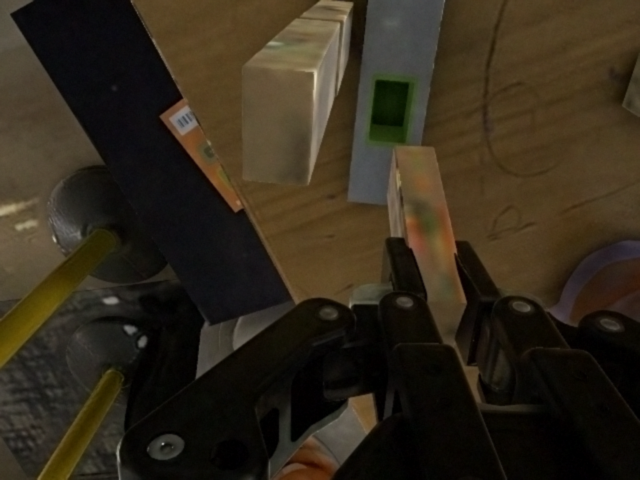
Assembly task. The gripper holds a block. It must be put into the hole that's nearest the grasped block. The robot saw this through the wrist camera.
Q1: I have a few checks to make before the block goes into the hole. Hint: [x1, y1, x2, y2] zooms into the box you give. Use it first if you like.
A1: [300, 0, 610, 310]
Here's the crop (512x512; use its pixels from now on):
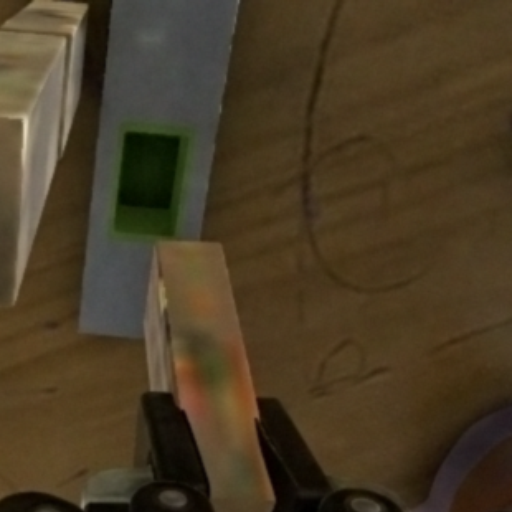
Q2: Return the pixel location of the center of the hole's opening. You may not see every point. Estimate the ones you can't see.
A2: (150, 185)
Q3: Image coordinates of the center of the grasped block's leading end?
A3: (180, 284)
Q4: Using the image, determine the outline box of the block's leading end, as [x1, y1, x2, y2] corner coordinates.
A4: [143, 238, 221, 326]
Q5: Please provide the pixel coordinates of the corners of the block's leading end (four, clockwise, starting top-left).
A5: (155, 238), (221, 241), (204, 326), (143, 324)
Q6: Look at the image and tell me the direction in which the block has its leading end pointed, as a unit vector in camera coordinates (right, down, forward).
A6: [0.04, -0.70, 0.71]
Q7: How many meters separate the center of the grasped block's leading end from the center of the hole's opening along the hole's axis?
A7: 0.031 m
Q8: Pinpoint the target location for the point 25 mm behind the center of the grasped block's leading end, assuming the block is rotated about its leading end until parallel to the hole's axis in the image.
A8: (187, 327)
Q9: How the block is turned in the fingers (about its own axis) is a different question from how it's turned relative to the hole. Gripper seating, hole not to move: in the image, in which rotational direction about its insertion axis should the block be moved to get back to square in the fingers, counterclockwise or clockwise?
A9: Clockwise
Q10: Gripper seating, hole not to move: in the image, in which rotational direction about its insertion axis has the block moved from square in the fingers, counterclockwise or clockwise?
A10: Counterclockwise
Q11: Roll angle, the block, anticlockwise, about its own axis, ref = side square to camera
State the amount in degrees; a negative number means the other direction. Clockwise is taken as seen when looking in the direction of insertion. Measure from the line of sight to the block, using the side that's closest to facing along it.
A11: -14
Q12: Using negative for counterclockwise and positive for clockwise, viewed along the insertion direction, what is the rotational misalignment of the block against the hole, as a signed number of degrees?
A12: -2°
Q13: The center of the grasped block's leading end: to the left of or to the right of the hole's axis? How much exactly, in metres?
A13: 0.004 m right
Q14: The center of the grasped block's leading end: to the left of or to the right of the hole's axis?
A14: right
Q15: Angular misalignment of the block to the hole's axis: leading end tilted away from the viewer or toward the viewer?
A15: toward
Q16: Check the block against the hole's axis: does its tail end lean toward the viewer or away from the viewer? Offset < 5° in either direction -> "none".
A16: away
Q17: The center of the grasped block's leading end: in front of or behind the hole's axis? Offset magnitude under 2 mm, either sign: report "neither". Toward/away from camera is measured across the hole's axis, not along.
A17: behind
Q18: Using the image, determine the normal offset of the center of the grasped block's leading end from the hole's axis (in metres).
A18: 0.017
